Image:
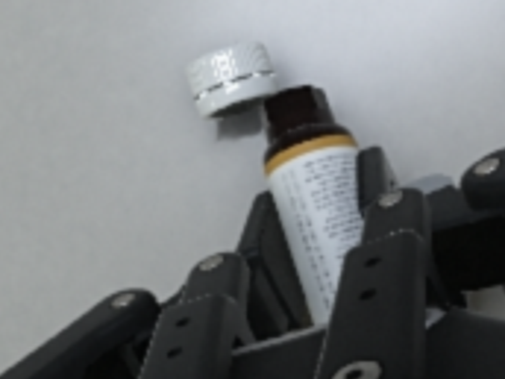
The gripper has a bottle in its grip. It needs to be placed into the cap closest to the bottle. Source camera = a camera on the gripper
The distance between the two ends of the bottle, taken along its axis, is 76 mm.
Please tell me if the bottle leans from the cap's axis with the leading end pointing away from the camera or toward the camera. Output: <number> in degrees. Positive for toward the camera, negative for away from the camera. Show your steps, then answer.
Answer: If it were straight, the bottle would be seen about 82° from end-on
It's seen about 65° from end-on
Its back end leans 82 - 65 = 17° toward the camera, so its leading end points away from the camera
=> -17
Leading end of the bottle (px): (291, 102)
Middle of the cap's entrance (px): (242, 106)
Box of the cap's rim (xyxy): [208, 94, 274, 118]
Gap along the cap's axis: 3.6 mm
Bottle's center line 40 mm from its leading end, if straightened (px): (345, 245)
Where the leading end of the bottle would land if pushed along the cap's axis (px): (286, 89)
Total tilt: 17 deg
